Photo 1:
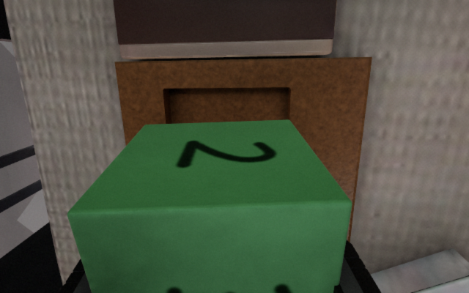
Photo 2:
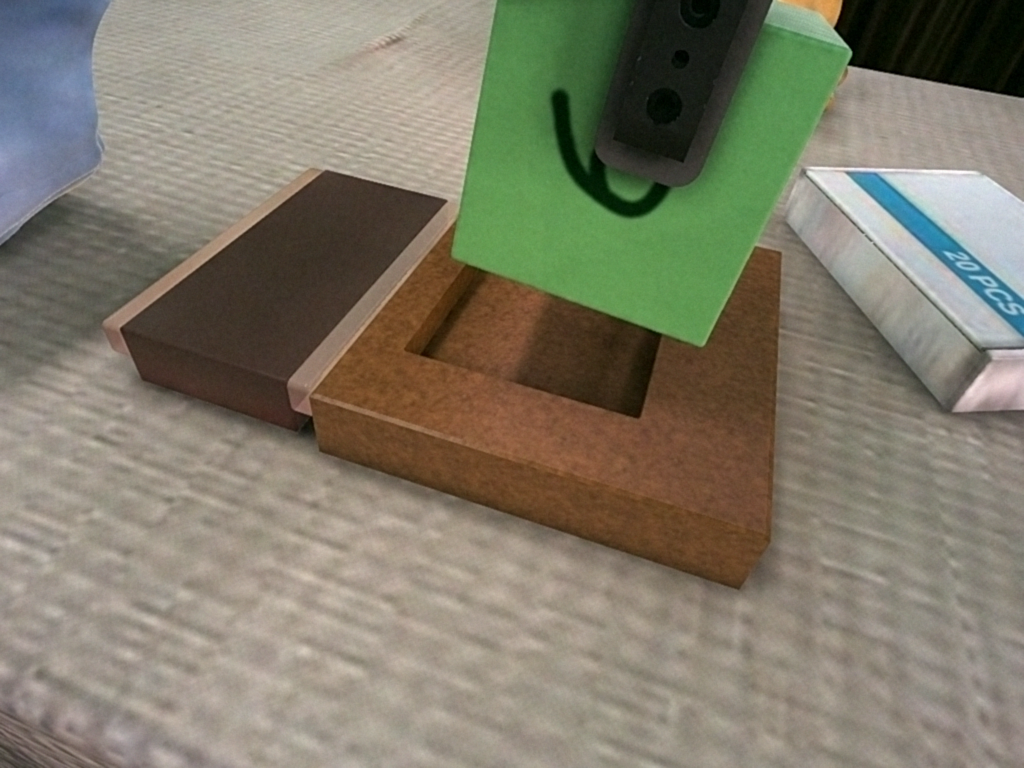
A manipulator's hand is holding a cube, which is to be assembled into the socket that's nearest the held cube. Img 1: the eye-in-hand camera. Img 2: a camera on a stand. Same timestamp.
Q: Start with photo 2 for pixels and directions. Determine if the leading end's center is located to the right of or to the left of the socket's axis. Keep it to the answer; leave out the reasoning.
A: Right

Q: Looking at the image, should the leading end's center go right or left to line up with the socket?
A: Left

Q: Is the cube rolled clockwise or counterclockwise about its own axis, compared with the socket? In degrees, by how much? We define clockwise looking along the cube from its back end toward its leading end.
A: 0°

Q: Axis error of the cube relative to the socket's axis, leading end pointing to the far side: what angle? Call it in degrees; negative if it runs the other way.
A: -6

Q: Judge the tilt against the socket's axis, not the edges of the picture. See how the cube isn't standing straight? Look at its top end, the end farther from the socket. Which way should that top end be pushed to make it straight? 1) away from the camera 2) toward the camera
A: 2

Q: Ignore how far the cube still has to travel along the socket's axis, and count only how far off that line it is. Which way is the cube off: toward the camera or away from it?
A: Toward the camera, 2.1 mm.

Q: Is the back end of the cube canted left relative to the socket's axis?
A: No

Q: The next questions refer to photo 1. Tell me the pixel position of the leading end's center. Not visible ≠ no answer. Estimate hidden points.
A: (220, 184)

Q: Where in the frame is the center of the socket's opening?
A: (227, 149)

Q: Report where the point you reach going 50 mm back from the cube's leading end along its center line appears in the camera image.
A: (218, 262)

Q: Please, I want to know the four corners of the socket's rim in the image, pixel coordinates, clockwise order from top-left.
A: (162, 88), (290, 87), (286, 204), (172, 201)

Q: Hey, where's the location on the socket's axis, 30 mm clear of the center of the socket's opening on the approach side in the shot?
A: (220, 167)

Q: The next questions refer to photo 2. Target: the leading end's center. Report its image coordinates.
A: (598, 250)

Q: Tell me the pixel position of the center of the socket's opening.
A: (551, 313)

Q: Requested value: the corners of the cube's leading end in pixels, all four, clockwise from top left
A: (523, 179), (714, 244), (702, 350), (449, 259)

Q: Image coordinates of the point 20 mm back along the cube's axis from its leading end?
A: (621, 183)

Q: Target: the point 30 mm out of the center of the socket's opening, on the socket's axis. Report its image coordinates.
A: (565, 228)

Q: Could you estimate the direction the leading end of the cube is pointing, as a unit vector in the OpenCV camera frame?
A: [-0.22, 0.76, 0.62]

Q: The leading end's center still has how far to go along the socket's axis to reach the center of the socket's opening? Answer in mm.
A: 26.0 mm

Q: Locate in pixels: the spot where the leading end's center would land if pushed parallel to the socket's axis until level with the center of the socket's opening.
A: (583, 323)

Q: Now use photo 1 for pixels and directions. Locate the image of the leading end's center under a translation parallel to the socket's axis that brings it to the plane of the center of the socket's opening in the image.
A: (226, 166)

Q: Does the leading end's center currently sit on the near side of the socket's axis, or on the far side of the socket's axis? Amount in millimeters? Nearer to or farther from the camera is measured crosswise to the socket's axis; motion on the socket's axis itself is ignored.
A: Far side, 10.1 mm

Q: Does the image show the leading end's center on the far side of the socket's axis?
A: Yes

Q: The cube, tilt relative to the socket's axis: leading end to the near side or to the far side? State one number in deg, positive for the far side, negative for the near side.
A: -4

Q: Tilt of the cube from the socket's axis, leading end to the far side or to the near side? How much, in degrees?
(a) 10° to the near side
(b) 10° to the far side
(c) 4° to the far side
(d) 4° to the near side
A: d
